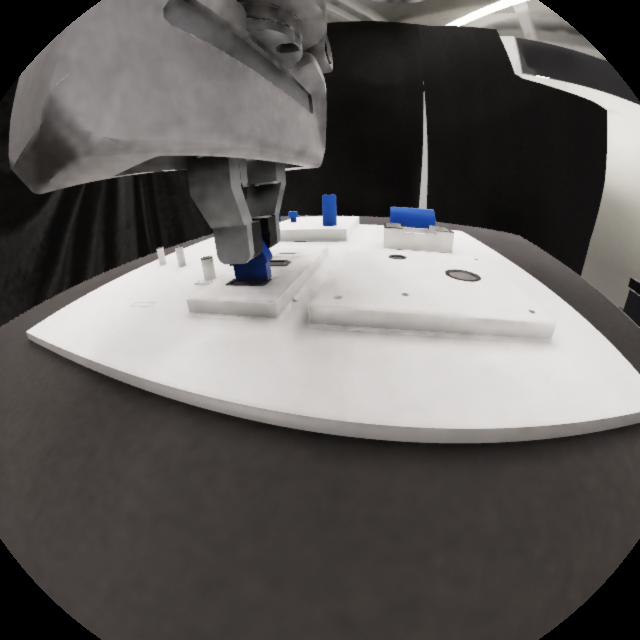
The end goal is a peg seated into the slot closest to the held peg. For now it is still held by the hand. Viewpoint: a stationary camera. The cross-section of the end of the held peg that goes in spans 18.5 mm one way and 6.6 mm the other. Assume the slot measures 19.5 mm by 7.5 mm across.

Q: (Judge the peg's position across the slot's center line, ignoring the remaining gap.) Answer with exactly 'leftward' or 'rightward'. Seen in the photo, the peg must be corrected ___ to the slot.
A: leftward

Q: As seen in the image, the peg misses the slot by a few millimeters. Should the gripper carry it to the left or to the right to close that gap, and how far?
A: To the left, 3.3 mm

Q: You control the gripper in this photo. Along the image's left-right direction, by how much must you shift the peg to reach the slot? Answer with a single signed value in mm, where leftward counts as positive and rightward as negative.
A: +3.3 mm
